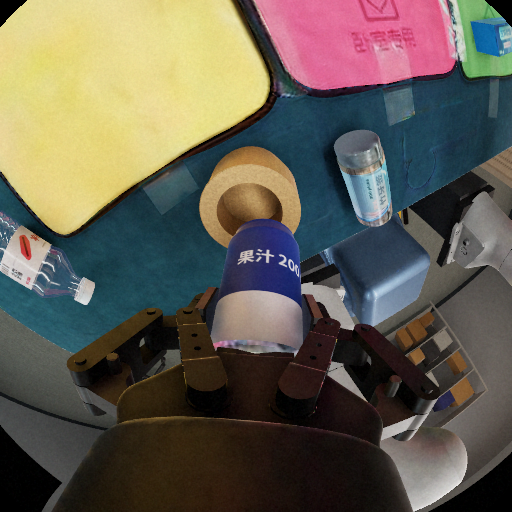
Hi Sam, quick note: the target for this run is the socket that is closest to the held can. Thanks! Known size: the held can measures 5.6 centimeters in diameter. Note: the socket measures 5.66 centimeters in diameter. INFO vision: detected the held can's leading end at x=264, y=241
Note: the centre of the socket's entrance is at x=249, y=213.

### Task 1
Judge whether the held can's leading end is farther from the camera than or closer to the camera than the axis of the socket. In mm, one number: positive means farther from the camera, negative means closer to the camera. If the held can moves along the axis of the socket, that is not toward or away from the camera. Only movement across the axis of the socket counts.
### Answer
+14.1
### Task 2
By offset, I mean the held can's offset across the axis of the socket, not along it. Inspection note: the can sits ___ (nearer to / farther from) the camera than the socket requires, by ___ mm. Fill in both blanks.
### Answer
Farther from, 14.1 mm
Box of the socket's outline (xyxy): [216, 182, 282, 240]
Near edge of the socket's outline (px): x=252, y=183
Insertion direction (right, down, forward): [0.06, -0.63, 0.77]
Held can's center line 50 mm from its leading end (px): x=260, y=293
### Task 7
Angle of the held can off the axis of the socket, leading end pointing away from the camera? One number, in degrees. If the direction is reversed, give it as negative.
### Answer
-9.5
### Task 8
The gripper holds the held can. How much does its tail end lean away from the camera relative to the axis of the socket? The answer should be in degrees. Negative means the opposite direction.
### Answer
+9.5
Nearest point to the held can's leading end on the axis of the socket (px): x=247, y=225
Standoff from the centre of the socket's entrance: 18.3 mm
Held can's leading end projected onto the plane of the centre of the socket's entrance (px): x=265, y=229
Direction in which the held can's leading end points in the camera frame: [0.08, -0.75, 0.66]
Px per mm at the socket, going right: 1.2
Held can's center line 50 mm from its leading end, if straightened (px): x=261, y=286
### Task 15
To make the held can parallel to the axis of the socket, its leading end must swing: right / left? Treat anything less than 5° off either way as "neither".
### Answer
neither
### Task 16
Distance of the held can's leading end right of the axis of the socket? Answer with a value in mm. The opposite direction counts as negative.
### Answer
+15.0
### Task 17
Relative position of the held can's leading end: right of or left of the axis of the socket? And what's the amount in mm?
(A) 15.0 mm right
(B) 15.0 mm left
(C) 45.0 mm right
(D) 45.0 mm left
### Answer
A
